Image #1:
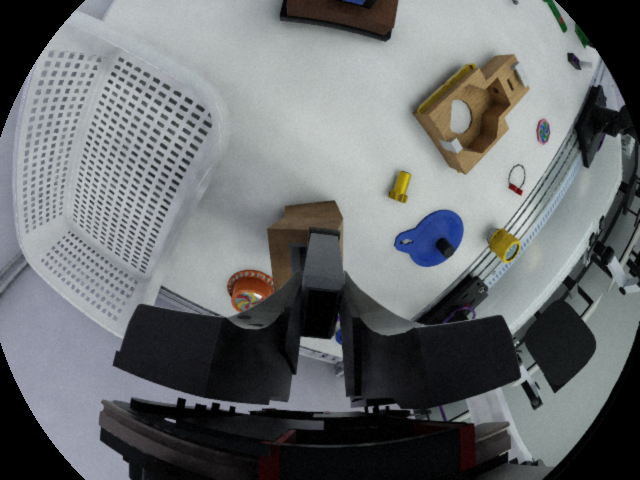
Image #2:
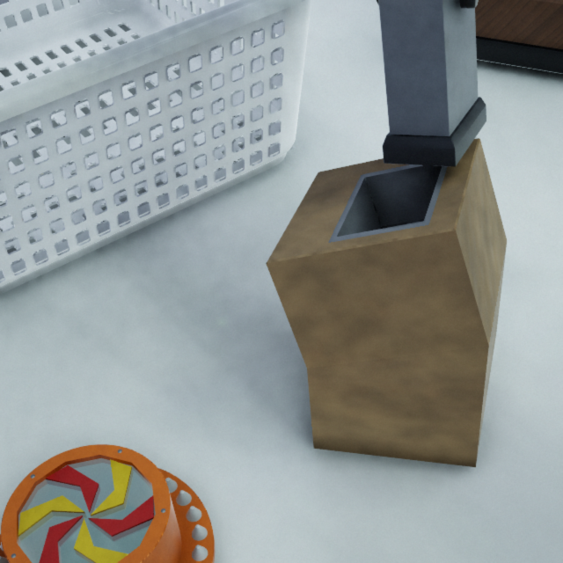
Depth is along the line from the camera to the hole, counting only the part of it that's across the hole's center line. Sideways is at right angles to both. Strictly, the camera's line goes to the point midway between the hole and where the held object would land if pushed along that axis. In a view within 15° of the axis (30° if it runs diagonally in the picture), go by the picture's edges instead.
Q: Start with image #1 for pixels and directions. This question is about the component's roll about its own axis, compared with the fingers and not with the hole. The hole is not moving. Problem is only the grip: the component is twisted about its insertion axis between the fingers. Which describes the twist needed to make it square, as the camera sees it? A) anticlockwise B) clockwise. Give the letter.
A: A
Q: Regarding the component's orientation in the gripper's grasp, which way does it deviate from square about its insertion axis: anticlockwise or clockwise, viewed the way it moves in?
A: Clockwise
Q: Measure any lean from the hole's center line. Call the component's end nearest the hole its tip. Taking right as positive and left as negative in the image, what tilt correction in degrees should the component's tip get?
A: 9.8°
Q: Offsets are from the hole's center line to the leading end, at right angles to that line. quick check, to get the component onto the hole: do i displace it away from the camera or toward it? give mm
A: away from the camera, 27.1 mm
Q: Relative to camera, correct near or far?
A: Far
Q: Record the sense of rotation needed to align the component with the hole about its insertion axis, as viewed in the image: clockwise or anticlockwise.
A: anticlockwise
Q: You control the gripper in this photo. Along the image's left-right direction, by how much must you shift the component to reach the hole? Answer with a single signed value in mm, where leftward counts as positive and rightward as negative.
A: +1.6 mm
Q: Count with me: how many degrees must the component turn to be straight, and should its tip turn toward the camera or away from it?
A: 6.5 degrees, toward the camera.
